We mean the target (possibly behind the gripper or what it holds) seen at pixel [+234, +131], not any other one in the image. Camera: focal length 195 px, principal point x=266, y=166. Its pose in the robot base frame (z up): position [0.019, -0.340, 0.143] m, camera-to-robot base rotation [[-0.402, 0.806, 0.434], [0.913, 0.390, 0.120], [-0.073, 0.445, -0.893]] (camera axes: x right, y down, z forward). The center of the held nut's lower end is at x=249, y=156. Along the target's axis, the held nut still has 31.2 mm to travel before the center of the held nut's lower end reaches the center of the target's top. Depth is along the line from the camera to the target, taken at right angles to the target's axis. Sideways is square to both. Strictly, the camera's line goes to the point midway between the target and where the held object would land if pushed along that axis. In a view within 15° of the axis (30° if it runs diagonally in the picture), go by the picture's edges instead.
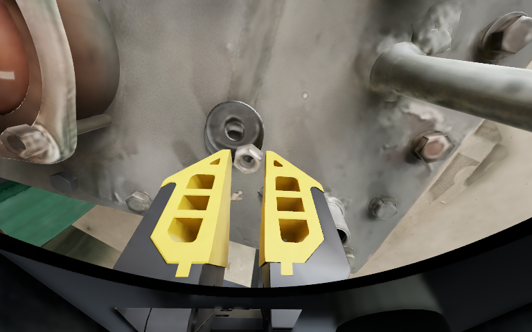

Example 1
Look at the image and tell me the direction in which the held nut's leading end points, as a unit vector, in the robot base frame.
[-0.10, -0.01, -0.99]

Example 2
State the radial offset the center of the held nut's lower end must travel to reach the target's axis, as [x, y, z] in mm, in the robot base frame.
[0.9, -16.6, 0.0]

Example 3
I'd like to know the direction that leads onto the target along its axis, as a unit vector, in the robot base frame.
[0.00, 0.00, -1.00]

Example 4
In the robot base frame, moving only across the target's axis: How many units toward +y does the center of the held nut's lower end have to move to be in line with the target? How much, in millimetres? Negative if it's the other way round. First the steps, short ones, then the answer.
Move to the right ≈ -16.4 mm, along [0.11, 0.99, 0.00]
Move away from the viewer ≈ 2.7 mm, along [0.99, -0.11, 0.00]
y: -16.4 × 0.99 + 2.7 × -0.11 = -16.5 mm
=> -16.5
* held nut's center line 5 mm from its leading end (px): x=248, y=160
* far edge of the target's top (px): x=222, y=154
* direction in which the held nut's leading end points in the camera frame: [0.10, -0.53, 0.84]
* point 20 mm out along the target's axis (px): x=227, y=140
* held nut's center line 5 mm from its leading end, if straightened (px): x=248, y=159
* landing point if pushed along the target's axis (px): x=255, y=139
